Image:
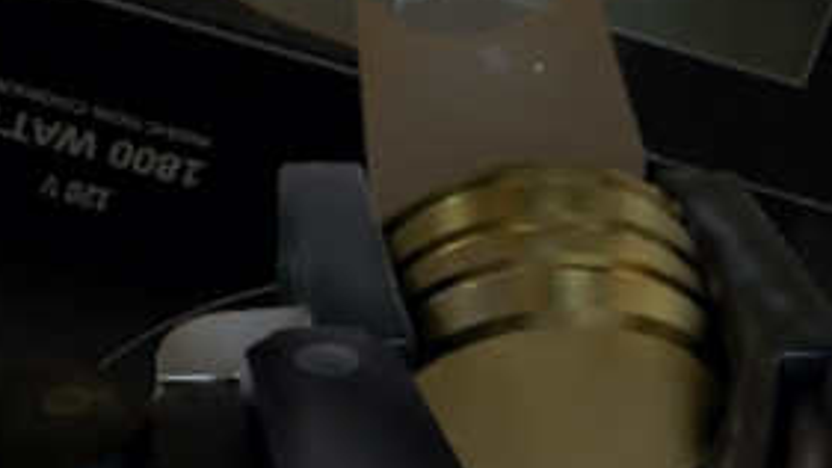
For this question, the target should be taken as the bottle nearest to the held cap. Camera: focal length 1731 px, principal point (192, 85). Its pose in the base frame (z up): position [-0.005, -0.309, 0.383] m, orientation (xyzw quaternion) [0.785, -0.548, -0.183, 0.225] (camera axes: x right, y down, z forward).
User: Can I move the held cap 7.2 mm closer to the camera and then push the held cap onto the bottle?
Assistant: No. Tilt the held cap's rear end 12 degrees closer to the camera, pivoting on its leading end. Then make that move, and push it straight on.

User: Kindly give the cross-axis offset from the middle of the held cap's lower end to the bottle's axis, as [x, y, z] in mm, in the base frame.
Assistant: [6.1, 4.0, 0.0]

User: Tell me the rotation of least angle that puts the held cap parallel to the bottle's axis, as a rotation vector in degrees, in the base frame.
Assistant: [-6, 10, 0]

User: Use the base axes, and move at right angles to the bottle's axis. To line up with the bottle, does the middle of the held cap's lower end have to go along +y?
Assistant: Yes
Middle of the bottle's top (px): (505, 176)
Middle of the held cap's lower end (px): (523, 274)
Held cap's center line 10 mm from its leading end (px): (538, 365)
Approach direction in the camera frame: [0.04, -0.55, 0.83]
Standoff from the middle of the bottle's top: 5.3 mm
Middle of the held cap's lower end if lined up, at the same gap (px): (511, 212)
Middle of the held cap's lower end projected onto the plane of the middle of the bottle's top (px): (516, 237)
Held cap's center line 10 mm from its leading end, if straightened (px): (536, 350)
